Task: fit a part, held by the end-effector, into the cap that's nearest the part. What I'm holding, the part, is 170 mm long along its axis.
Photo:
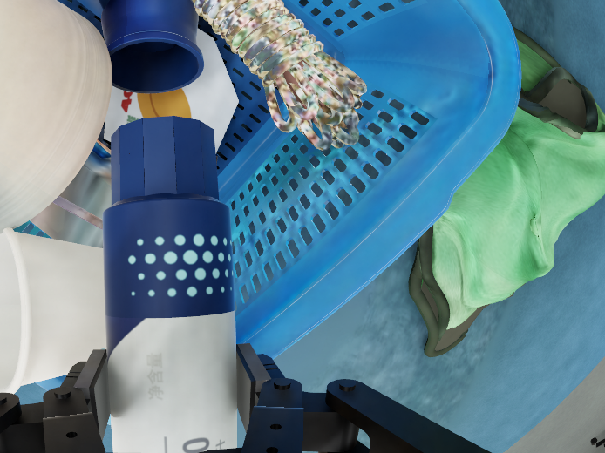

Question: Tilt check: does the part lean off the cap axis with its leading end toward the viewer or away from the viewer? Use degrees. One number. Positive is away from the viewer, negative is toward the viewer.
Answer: -1
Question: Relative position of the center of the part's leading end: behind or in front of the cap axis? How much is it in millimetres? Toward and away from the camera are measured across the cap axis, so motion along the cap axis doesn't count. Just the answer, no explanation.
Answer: 7.2 mm in front
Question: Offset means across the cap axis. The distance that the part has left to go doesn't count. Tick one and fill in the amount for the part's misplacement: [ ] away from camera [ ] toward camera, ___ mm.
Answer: Toward camera, 7.2 mm
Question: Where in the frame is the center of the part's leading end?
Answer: [163, 136]
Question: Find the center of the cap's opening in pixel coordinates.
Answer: [151, 69]
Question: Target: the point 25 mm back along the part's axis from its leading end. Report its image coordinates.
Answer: [165, 197]
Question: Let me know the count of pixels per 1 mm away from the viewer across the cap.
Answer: 1.2
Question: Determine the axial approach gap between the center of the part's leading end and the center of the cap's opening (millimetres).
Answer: 37.5
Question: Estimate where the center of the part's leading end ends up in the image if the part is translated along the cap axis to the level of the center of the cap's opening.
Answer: [159, 60]
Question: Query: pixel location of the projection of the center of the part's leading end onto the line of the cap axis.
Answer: [154, 143]
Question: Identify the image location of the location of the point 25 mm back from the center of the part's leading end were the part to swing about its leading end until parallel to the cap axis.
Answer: [165, 196]
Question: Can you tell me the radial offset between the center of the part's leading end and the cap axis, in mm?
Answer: 8.1
